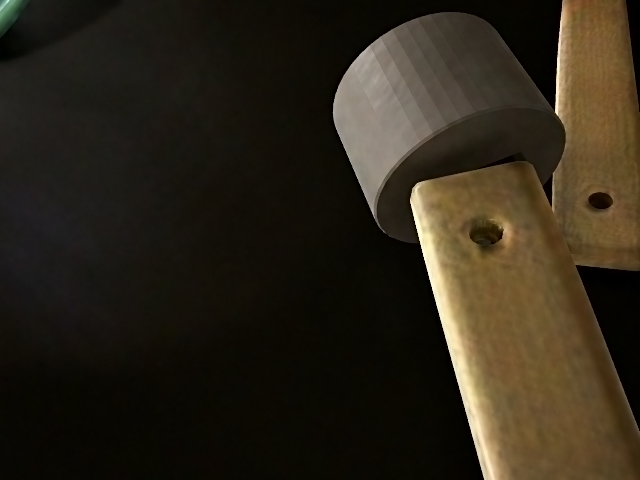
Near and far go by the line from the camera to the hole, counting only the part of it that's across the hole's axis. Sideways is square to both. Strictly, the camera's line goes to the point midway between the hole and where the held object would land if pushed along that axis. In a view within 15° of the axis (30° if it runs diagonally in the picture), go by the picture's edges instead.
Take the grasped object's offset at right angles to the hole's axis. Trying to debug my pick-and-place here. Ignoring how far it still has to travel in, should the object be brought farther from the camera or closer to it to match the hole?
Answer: Farther
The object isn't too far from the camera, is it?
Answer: No, it isn't.
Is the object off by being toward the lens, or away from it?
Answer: Toward the lens, 13.6 mm.
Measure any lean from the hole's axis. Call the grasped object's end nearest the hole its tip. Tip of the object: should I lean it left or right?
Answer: Left.
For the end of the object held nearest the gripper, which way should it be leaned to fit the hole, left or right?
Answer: right
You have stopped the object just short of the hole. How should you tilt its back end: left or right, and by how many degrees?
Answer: Right, 9.4°
